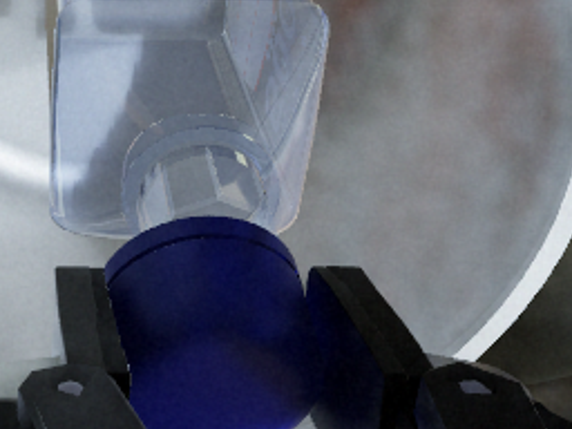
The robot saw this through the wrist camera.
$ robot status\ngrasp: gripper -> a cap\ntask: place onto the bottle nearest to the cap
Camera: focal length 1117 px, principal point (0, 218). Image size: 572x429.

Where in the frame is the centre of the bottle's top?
(214, 254)
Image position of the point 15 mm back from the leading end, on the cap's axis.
(210, 364)
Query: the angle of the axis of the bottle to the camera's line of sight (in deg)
36
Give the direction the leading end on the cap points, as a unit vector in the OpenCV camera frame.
[-0.01, -0.66, 0.76]
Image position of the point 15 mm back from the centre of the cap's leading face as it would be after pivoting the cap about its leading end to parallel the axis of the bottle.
(209, 353)
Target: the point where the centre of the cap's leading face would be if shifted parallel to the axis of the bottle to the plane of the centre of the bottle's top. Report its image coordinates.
(173, 186)
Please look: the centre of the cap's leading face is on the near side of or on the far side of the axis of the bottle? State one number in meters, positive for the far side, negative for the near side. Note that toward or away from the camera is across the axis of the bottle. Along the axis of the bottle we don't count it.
-0.0167
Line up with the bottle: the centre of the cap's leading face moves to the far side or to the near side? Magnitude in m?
0.0167 m to the far side
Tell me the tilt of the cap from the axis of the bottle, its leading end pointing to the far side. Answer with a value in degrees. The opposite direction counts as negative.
-8
